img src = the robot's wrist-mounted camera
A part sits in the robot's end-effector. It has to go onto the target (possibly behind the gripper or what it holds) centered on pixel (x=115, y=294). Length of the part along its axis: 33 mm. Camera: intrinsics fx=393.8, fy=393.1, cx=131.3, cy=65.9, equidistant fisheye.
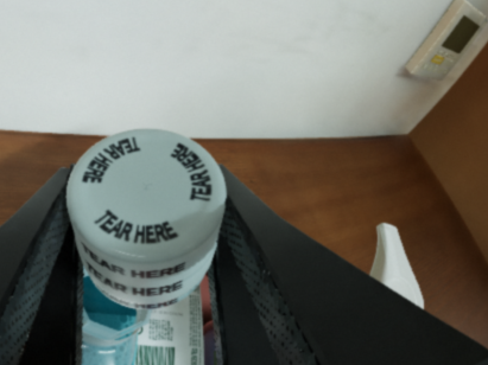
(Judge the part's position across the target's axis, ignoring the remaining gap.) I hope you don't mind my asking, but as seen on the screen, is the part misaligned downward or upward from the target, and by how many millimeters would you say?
Upward, 4.1 mm

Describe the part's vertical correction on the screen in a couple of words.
Move it down

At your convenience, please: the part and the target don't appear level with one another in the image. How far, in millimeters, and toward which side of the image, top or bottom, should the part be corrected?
Toward the bottom, 4.1 mm

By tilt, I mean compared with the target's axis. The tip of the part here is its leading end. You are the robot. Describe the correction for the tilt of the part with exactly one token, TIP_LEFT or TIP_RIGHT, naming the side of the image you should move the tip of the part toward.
TIP_LEFT

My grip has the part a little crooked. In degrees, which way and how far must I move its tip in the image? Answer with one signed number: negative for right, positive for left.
22°

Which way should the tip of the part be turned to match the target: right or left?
Left
